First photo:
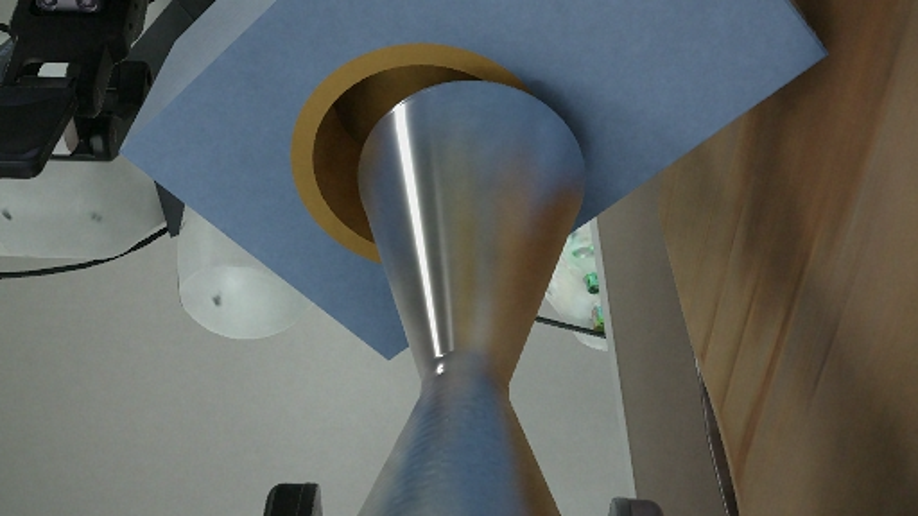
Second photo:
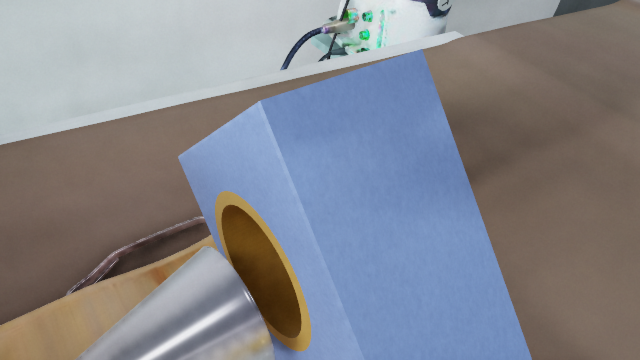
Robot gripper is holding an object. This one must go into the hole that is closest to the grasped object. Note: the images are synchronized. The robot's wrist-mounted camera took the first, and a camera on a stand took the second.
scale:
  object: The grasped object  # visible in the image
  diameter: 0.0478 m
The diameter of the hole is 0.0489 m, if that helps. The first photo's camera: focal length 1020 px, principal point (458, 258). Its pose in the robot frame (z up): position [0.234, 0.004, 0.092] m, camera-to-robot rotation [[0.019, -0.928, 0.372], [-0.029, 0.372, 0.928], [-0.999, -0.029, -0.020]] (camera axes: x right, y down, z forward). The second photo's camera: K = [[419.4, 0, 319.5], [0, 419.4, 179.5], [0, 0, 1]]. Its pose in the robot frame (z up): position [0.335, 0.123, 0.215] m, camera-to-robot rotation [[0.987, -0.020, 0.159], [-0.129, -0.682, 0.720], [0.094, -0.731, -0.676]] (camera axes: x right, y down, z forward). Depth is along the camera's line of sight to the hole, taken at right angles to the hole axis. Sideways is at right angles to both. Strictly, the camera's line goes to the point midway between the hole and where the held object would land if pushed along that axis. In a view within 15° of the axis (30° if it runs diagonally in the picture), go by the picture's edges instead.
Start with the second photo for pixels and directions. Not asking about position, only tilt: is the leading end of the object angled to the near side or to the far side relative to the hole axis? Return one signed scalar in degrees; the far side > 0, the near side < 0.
2

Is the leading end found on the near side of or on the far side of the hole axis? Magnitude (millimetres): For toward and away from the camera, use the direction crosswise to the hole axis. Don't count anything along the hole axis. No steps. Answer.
7.6 mm to the far side

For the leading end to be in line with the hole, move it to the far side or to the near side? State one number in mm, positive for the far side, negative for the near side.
-7.6

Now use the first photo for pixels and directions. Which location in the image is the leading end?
(471, 182)

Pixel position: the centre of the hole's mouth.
(423, 165)

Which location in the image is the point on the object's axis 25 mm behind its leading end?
(469, 251)

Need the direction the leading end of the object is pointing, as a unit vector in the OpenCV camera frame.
[0.03, -0.59, 0.81]

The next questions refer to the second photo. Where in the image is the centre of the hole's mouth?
(257, 271)

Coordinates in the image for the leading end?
(235, 310)

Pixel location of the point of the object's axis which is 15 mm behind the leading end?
(194, 335)

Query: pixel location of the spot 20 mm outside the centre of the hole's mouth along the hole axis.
(202, 302)

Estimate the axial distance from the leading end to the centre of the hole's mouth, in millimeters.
10.6

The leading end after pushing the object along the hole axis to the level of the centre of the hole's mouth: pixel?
(262, 294)

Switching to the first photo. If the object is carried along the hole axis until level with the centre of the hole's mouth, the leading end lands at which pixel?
(471, 156)
